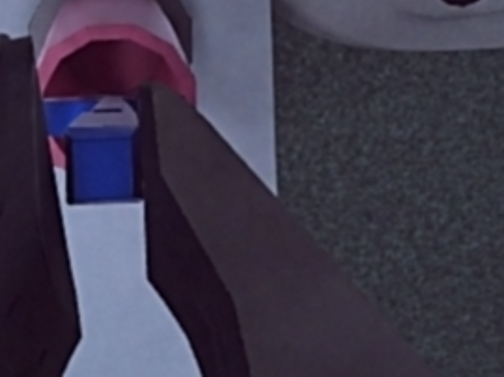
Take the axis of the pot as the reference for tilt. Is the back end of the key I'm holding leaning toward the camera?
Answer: Yes.
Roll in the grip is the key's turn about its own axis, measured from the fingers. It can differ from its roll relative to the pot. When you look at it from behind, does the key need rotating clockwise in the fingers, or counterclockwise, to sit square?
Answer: counterclockwise
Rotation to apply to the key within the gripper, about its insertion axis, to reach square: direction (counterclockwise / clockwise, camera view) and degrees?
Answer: counterclockwise, 2°
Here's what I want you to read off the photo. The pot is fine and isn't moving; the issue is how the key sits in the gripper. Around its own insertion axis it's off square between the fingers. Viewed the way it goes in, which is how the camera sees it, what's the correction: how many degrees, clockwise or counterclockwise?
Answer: 2 degrees counterclockwise
